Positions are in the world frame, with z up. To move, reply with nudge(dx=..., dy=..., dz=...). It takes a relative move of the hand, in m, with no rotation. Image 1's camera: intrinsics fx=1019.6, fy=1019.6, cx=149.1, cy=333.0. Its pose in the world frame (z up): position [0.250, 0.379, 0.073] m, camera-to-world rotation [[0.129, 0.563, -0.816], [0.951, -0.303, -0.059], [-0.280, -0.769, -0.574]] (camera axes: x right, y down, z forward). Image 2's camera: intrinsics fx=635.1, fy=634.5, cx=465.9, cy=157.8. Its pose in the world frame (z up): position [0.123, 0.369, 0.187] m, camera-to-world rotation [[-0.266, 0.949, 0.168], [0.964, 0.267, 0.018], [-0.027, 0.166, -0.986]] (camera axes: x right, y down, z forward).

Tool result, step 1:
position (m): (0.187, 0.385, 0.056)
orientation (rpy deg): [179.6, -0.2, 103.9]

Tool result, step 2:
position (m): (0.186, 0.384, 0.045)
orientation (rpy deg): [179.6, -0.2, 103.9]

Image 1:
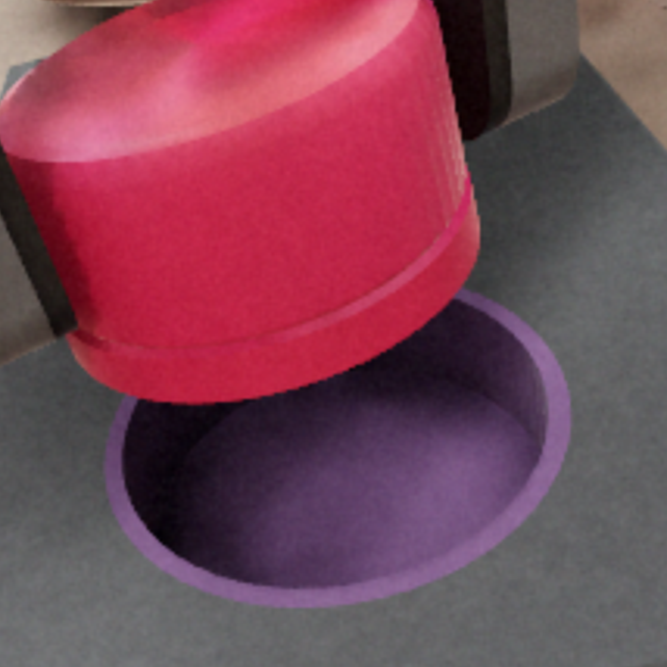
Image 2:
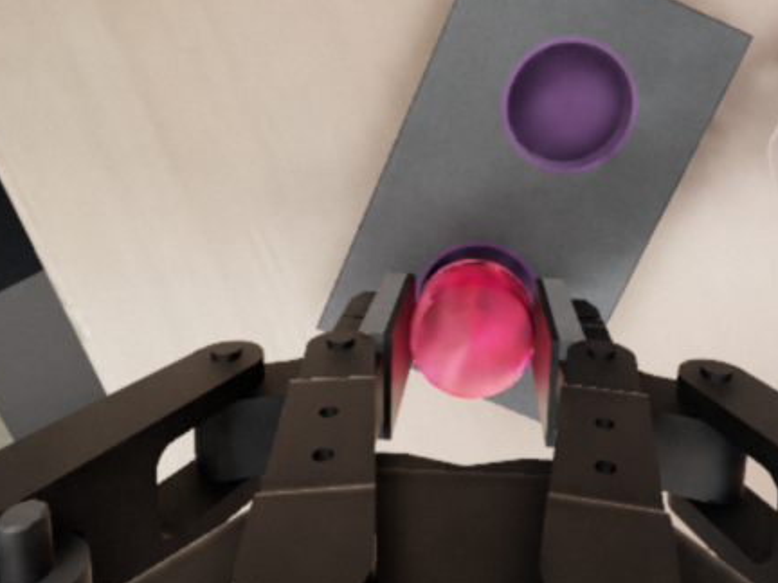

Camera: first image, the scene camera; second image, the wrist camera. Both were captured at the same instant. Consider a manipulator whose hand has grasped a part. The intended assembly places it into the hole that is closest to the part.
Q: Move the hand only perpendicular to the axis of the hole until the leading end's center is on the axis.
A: nudge(dx=0.002, dy=0.001, dz=0.000)
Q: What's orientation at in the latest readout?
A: [179.6, -0.2, 103.9]
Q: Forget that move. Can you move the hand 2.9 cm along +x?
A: nudge(dx=0.029, dy=0.000, dz=0.000)
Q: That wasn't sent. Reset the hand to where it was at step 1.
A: nudge(dx=0.001, dy=0.001, dz=0.011)
